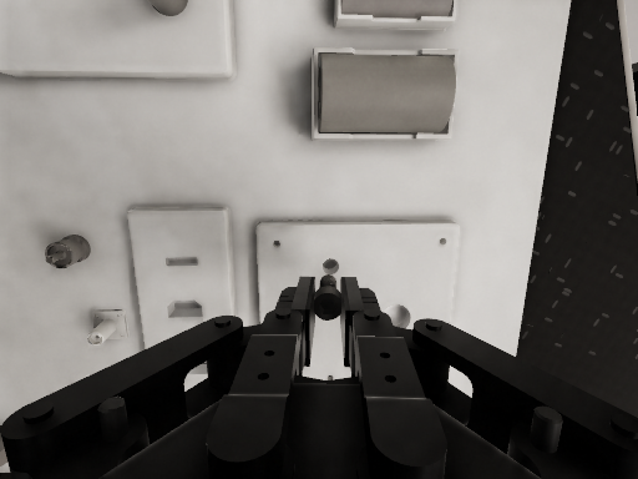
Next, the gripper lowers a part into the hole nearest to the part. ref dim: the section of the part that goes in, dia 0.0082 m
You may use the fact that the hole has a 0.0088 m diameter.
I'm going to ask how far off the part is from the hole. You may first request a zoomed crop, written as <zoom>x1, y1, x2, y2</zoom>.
<zoom>260, 210, 390, 340</zoom>
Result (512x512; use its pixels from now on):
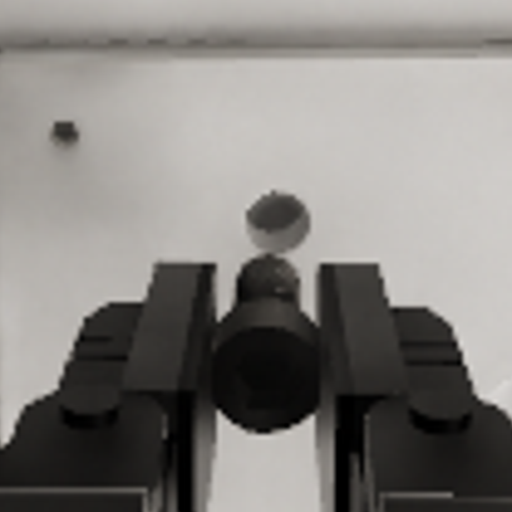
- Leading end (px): [267, 284]
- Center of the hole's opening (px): [277, 223]
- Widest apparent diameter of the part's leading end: 66 px
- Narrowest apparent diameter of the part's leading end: 61 px
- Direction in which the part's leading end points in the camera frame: [0.03, -0.25, 0.97]
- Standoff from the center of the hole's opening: 18.9 mm
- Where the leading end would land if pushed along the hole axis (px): [256, 235]

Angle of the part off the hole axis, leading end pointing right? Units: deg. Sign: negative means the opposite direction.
5

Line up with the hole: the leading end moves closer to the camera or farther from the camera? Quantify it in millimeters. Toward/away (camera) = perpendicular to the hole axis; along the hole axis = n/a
Closer, 0.9 mm
